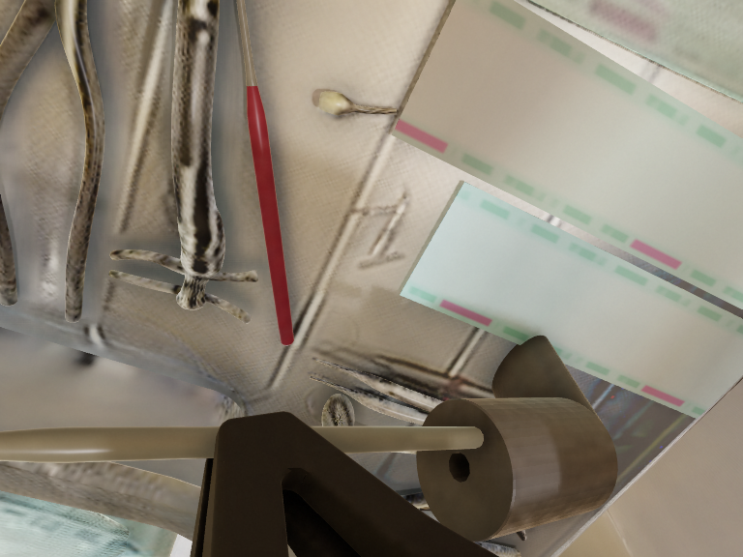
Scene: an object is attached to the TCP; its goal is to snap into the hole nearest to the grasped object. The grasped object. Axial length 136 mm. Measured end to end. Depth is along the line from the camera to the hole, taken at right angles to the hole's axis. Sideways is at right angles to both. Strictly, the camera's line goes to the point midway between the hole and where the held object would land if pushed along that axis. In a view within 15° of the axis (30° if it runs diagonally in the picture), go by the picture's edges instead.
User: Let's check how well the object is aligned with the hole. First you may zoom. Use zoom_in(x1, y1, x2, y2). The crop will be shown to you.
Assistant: zoom_in(360, 290, 560, 490)
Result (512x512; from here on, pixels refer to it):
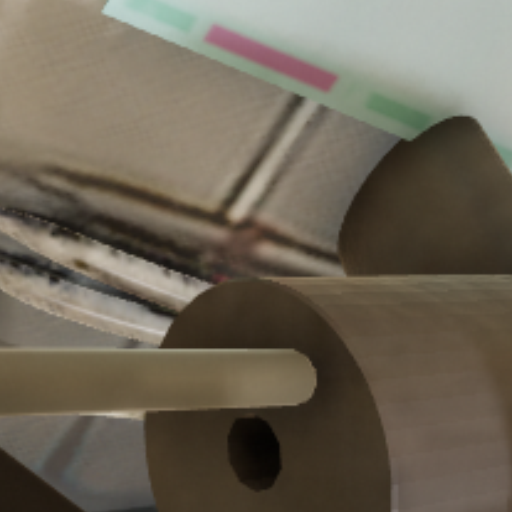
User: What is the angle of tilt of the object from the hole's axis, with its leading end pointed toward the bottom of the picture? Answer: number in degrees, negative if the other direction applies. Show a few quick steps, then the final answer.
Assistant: Leading end at (299, 377)
30 mm back along its center line: (58, 380)
If it were straight, that would be at (67, 396)
The difference has a component of 16.8 px toward the top of the picture
At about 12.05 px/mm, that's 16.8 / 12.05 = 1.4 mm
Its tail end leans asin(1.4 / 30) = 3° that way, so its leading end points toward the bottom of the picture
Answer: +3
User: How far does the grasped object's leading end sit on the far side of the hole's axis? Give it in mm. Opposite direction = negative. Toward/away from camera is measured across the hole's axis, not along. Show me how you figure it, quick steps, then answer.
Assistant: Leading end at (299, 377), hole at (253, 452)
Gap along the axis ≈ 1.9 mm
Pushed straight in, it lands at (312, 376)
Its miss has a component of 70.6 px to the near side
Scale that way ≈ 7.0 px/mm
Offset = 70.6 / 7.0 = 10.1 mm
Answer: -10.1
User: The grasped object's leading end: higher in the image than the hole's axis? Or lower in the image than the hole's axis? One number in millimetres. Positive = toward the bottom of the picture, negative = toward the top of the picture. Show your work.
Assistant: Leading end at (299, 377), hole at (253, 452)
Gap along the axis ≈ 1.9 mm
Pushed straight in, it lands at (312, 376)
Its miss has a component of 69.5 px toward the top of the picture
Scale that way ≈ 10.26 px/mm
Offset = 69.5 / 10.26 = 6.8 mm
Answer: -6.8
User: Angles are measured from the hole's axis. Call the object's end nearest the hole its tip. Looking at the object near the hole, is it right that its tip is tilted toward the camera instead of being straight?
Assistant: Yes
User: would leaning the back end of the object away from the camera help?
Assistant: no
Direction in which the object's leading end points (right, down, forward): [0.84, 0.17, 0.52]
